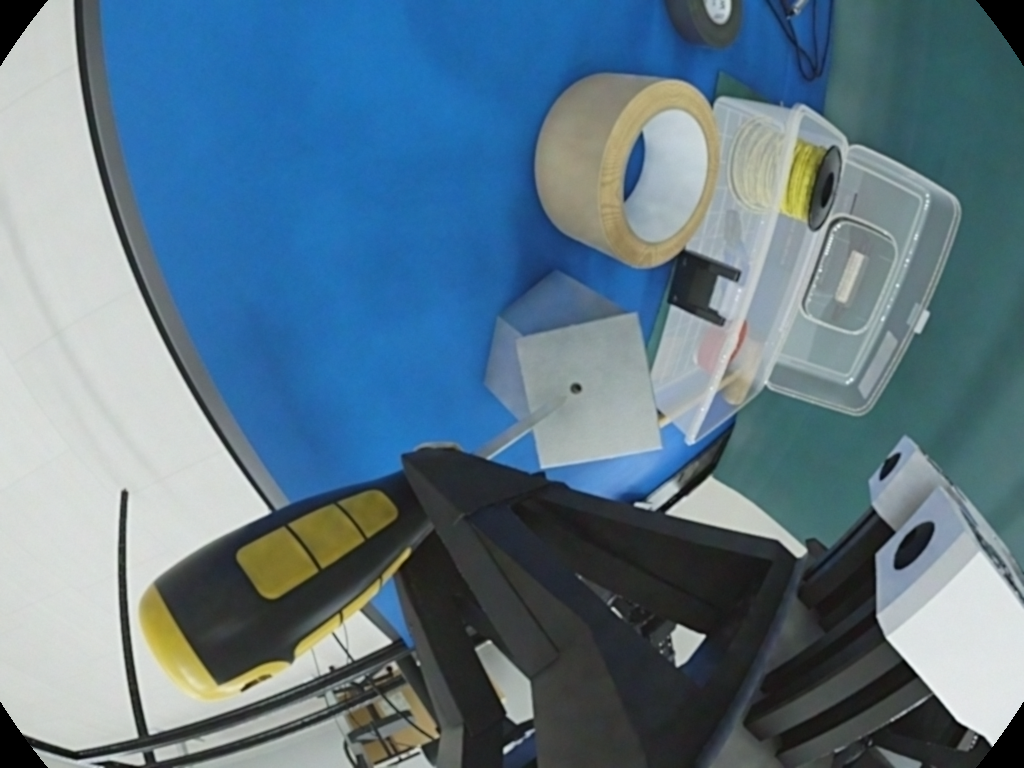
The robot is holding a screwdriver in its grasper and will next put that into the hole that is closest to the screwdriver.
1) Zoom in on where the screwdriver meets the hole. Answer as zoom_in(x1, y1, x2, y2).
zoom_in(510, 360, 610, 460)
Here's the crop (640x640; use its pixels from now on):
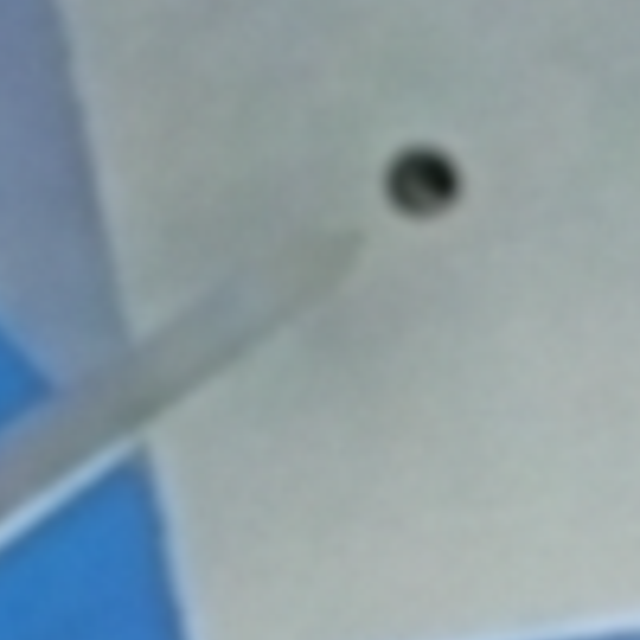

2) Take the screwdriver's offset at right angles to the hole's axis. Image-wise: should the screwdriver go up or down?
Up

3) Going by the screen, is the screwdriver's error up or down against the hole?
The error is down on the screen.

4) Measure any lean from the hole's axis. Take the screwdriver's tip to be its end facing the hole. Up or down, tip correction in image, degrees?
Down 11°

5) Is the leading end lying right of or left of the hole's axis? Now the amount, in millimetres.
left, 1.7 mm

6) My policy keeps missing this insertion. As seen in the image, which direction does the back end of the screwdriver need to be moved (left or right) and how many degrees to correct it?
Right, 14 degrees

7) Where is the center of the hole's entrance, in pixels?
[422, 182]

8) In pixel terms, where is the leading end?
[358, 236]

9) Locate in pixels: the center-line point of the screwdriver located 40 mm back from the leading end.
[71, 437]

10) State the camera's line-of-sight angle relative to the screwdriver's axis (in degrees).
28 deg

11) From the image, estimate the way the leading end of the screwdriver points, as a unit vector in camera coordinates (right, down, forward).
[0.50, -0.25, 0.83]

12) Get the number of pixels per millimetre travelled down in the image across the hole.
13.4

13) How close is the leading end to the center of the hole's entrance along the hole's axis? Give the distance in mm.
Hard to tell when looking along the axis: probably 7 to 27 mm. A look from the side would help.

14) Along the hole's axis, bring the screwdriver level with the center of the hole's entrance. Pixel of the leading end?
[398, 210]
